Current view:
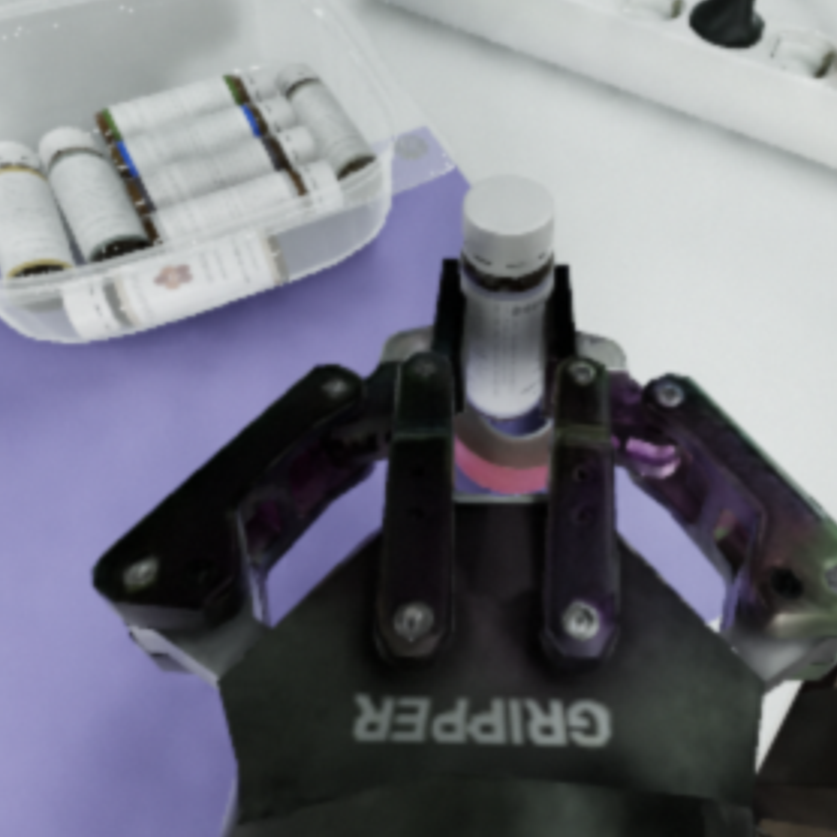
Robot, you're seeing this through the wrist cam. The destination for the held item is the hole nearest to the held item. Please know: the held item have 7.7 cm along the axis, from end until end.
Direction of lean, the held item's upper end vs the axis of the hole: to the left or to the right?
left
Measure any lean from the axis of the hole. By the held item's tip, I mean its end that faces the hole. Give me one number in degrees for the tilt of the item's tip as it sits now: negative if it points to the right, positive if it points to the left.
-4.4°
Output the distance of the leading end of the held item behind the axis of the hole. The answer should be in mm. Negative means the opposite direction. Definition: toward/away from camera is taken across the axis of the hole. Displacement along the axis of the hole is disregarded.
-12
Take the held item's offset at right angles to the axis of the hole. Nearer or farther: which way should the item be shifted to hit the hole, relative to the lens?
Farther
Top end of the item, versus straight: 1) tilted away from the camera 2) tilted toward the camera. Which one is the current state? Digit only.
1
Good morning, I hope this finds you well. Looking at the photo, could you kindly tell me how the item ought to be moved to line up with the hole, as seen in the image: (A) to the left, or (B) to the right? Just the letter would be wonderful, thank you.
B
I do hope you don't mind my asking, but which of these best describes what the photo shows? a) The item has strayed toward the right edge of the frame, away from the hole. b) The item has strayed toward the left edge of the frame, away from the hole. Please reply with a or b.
b
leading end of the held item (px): (503, 392)
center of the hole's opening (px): (519, 400)
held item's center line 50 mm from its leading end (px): (506, 283)
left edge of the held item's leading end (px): (467, 387)
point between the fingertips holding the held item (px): (506, 289)
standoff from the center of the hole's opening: 27 mm
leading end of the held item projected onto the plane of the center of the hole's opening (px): (498, 427)
